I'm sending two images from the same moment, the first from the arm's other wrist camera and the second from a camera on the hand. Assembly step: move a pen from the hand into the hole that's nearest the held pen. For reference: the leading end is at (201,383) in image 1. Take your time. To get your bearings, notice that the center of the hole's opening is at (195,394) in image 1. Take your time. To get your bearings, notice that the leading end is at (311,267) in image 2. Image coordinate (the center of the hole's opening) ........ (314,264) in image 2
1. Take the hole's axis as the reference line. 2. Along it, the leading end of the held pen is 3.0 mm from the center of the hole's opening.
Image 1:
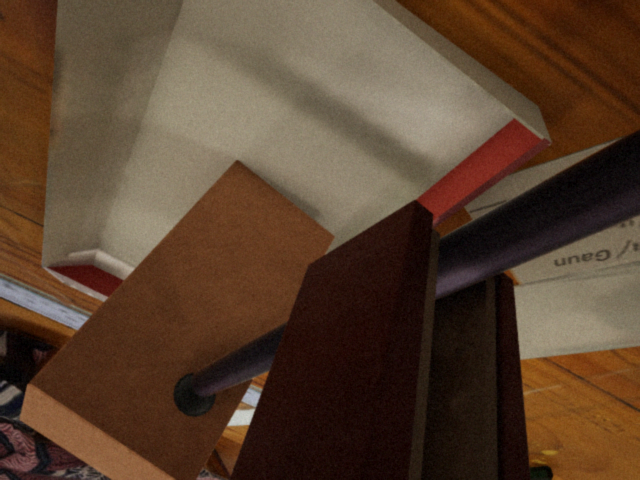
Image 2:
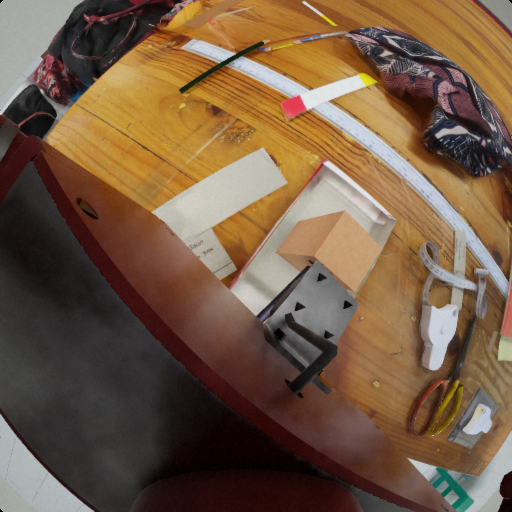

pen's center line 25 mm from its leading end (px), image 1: (257,356)
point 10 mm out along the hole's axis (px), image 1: (208,384)
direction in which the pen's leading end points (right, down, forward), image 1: [-0.62, 0.41, 0.67]
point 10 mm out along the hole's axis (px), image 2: (306,275)
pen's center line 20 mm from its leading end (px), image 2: (291,287)
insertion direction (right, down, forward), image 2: [0.60, -0.80, 0.09]
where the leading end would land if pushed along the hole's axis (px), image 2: (313,264)
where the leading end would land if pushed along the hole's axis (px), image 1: (197,386)

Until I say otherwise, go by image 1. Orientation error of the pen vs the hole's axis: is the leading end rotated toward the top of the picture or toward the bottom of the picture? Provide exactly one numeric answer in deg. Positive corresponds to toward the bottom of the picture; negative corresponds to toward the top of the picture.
0

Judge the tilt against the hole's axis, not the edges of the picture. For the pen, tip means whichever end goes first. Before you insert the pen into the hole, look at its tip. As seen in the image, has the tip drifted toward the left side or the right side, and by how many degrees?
The left side, 8 degrees

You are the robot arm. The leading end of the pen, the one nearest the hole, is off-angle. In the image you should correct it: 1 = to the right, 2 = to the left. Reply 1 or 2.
1

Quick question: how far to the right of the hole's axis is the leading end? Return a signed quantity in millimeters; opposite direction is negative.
+0.4

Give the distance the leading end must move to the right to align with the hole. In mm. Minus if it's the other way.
-0.4

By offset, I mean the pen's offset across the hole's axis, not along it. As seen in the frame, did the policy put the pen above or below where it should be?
Above

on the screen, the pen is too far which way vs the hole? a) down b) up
b

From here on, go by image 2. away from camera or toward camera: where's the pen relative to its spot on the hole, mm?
away from camera, 1.9 mm

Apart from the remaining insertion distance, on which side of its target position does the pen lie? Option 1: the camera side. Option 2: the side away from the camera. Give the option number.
2
